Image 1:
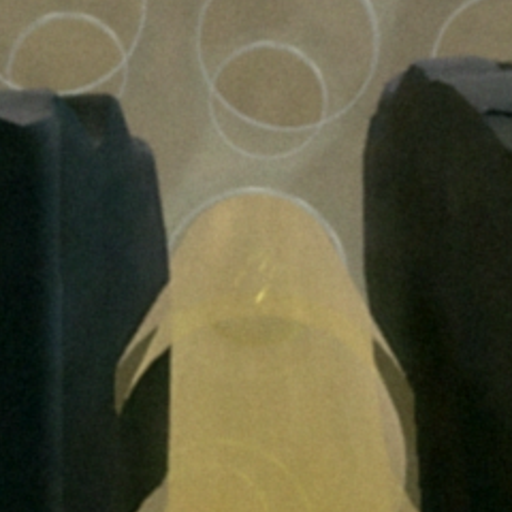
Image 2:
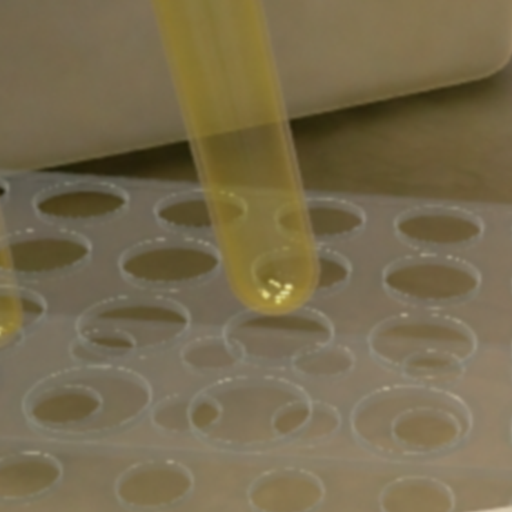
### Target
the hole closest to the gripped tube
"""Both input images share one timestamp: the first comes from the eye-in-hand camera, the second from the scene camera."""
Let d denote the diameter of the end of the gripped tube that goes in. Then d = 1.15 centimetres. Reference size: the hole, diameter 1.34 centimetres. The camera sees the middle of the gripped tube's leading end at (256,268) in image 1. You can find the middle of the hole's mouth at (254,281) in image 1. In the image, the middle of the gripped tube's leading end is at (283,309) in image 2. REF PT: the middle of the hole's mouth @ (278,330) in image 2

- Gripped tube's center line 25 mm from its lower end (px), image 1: (256,306)
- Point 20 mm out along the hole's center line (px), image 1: (270,254)
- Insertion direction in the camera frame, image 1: [-0.07, 0.25, 0.97]
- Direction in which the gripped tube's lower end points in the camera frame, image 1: [-0.02, 0.07, 1.00]
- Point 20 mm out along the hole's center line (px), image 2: (272,184)
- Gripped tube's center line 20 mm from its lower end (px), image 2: (246,159)
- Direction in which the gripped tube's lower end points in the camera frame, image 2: [0.12, 0.85, 0.52]
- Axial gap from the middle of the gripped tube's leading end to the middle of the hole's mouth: 3.0 mm
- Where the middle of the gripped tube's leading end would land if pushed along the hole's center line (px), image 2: (284,330)
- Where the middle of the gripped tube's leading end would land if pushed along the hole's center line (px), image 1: (254,272)
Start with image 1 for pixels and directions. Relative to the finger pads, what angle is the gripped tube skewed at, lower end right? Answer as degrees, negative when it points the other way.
-0.1
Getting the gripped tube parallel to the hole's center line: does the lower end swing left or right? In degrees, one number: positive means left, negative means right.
2.9
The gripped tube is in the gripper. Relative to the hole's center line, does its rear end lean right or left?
Left
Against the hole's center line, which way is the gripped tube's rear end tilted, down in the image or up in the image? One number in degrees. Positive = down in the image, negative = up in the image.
10.5
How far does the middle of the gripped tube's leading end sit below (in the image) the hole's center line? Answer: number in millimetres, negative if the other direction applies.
-0.7
